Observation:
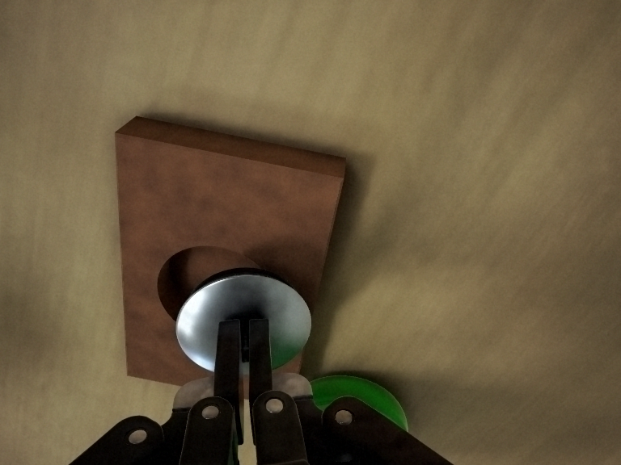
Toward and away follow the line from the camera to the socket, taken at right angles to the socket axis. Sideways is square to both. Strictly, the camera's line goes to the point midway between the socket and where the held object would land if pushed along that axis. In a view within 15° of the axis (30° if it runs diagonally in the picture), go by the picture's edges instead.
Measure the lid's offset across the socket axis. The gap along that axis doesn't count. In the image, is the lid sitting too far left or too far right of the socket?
Right

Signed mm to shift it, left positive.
13.1 mm

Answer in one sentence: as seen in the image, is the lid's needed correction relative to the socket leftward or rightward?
Its needed correction is leftward.

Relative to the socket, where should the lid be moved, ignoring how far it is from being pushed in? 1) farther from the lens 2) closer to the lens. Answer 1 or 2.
1

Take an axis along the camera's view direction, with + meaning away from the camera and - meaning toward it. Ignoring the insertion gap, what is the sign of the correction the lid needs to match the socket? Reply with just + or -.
+

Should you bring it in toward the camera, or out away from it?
Out away from it

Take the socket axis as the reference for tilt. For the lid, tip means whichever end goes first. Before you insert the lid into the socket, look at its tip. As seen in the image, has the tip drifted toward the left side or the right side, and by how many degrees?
The left side, 12.6 degrees

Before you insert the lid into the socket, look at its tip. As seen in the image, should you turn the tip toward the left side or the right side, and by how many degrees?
The right side, 12.6 degrees

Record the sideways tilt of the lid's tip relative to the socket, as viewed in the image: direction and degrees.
Left, 12.6°
